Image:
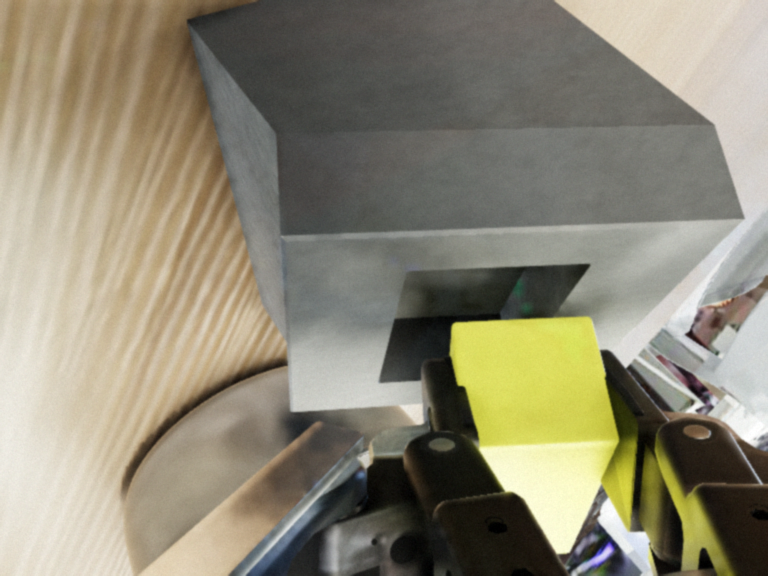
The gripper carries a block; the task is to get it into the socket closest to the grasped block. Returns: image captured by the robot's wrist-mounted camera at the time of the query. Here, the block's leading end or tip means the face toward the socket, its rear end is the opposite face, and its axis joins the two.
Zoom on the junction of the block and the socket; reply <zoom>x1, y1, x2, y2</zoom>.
<zoom>330, 176, 730, 576</zoom>
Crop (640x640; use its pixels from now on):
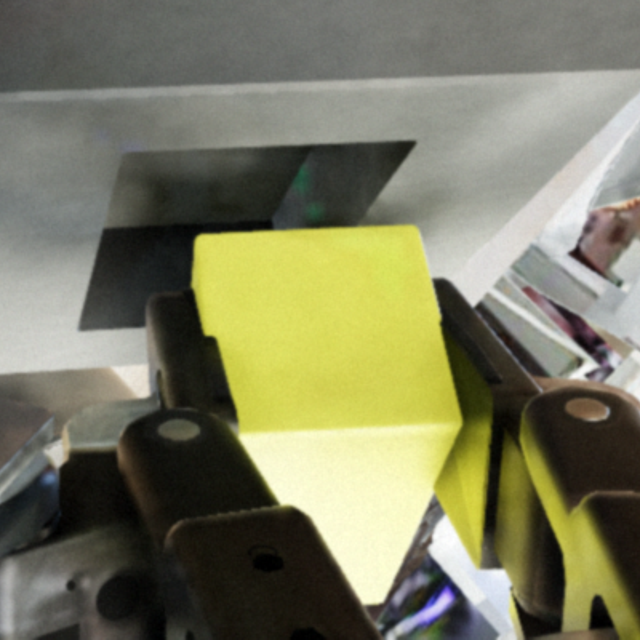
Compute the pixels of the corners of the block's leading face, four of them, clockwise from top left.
(193, 231), (418, 220), (354, 432), (179, 441)
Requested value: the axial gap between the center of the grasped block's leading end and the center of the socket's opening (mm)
8.8 mm
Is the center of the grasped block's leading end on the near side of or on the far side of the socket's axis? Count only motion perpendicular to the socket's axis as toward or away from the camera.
Far side
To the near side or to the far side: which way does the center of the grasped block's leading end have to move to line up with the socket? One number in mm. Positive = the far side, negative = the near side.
-19.6
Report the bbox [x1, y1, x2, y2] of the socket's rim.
[75, 139, 419, 331]
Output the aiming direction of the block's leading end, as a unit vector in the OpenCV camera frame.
[-0.04, -0.78, 0.62]
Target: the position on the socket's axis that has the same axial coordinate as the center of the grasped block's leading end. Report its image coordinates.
(229, 311)
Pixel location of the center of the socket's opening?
(220, 250)
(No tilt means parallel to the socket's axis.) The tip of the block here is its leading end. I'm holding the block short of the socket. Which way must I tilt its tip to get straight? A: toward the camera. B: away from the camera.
A
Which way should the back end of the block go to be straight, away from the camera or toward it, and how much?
Away from the camera, 14 degrees.
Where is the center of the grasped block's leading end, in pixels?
(283, 344)
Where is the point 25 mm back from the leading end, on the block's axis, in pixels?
(309, 503)
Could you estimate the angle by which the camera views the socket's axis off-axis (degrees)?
70°
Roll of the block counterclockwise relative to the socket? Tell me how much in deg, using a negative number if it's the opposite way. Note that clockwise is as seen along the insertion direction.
6
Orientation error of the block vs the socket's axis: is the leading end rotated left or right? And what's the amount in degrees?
0°
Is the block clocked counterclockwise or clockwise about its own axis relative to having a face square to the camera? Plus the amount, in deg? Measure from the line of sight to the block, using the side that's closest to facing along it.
Clockwise, 10°
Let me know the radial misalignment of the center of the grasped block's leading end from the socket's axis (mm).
20.7 mm
